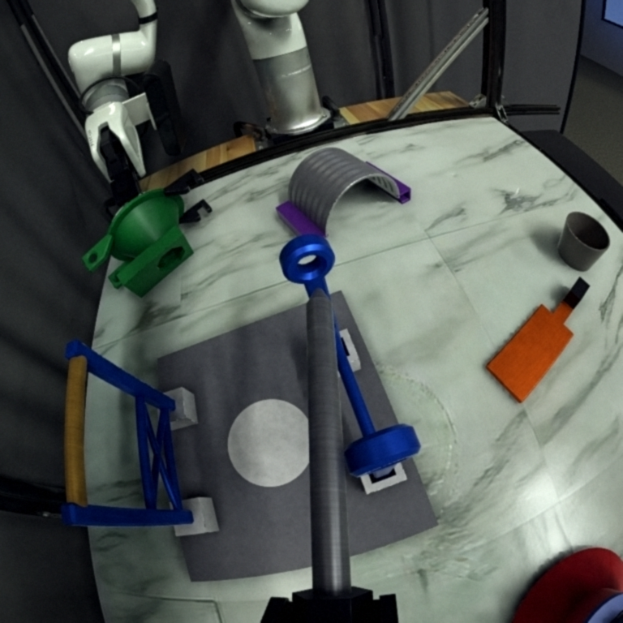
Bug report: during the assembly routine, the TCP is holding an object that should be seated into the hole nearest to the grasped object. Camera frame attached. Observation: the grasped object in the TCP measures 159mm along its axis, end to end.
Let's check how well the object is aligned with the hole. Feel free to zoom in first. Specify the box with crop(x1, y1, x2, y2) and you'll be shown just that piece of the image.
crop(280, 220, 400, 340)
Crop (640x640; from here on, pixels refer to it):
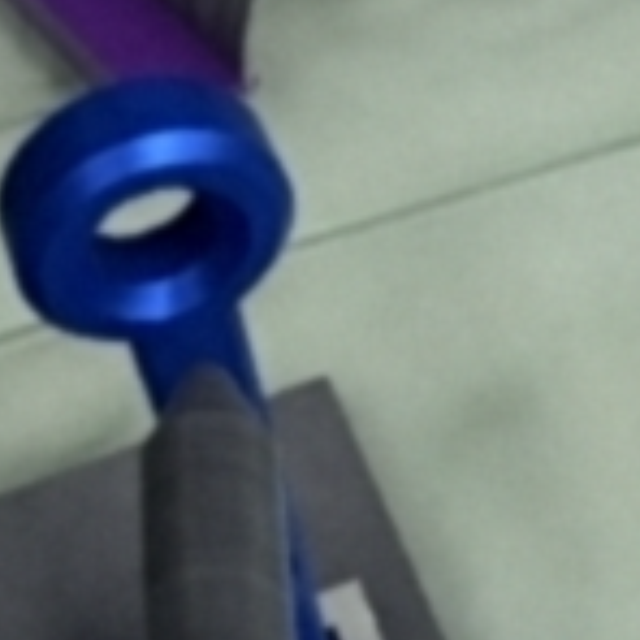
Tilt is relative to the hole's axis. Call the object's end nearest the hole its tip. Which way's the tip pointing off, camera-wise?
Away from the camera.
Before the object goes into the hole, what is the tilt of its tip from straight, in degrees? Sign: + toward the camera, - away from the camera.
-8°
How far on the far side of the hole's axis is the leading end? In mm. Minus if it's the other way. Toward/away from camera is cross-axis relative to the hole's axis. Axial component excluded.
-0.3
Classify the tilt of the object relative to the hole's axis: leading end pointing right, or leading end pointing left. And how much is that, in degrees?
Right, 13°
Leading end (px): (205, 377)
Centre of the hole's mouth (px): (162, 256)
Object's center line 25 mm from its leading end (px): (217, 605)
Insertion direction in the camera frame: [-0.28, -0.78, 0.56]
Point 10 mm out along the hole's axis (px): (193, 332)
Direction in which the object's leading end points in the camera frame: [-0.02, -0.77, 0.64]
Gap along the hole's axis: 15.5 mm
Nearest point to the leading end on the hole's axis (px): (211, 377)
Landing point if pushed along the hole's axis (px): (157, 256)
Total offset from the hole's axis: 0.6 mm
